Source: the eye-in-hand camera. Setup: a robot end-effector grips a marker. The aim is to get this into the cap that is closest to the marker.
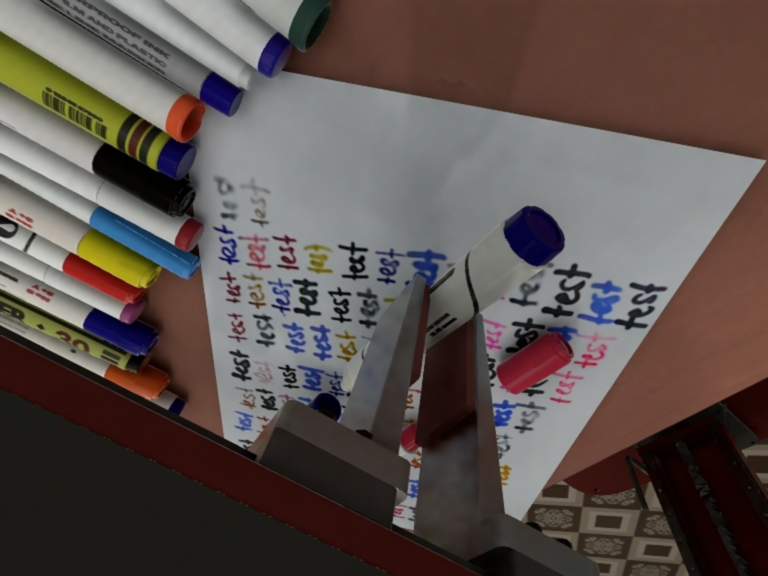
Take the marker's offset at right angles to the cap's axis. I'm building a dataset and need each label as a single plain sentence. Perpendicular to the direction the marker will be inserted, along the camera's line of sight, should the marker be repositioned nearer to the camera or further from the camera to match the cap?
It should be repositioned further from the camera.
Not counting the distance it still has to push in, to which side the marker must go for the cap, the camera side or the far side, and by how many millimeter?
To the far side, 1.9 mm.
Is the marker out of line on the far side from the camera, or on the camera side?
On the camera side, 1.9 mm.
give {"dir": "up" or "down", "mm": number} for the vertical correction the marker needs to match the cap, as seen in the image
{"dir": "down", "mm": 3.0}
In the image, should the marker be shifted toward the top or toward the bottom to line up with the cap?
Toward the bottom
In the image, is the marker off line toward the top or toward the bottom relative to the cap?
Toward the top
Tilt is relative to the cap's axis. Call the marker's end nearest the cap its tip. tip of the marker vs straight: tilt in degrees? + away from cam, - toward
+16°
